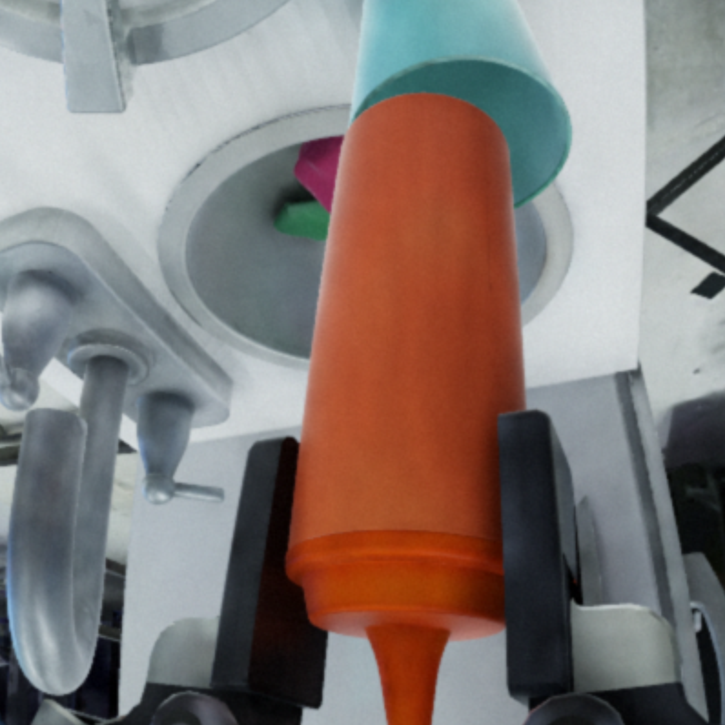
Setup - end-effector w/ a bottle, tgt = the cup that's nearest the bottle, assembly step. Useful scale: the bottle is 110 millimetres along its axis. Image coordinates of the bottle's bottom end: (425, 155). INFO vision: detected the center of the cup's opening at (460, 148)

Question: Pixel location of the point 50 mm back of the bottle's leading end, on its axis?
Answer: (417, 370)
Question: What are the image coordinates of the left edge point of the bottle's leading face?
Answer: (343, 161)
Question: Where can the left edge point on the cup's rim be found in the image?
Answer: (353, 162)
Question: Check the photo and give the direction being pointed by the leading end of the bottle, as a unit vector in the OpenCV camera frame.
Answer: [0.03, -0.86, 0.51]
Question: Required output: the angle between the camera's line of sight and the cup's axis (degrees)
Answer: 42.2°
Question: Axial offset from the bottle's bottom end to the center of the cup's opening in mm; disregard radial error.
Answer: 4.0 mm
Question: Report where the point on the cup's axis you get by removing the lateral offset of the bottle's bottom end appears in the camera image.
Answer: (462, 161)
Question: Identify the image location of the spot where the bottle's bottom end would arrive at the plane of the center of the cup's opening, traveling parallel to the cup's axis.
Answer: (423, 142)
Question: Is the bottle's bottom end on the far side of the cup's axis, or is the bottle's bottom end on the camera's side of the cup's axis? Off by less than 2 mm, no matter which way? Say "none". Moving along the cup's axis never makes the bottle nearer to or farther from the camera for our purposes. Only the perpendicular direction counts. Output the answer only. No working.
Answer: camera's side
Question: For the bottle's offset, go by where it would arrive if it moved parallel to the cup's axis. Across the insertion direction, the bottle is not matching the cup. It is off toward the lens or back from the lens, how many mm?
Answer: Toward the lens, 2.9 mm.
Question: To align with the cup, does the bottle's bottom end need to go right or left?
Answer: right
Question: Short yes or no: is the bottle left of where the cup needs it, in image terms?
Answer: Yes
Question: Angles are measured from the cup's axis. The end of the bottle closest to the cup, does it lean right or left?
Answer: It leans right.
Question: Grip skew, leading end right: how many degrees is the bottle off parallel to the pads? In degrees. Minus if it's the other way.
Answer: 0.9
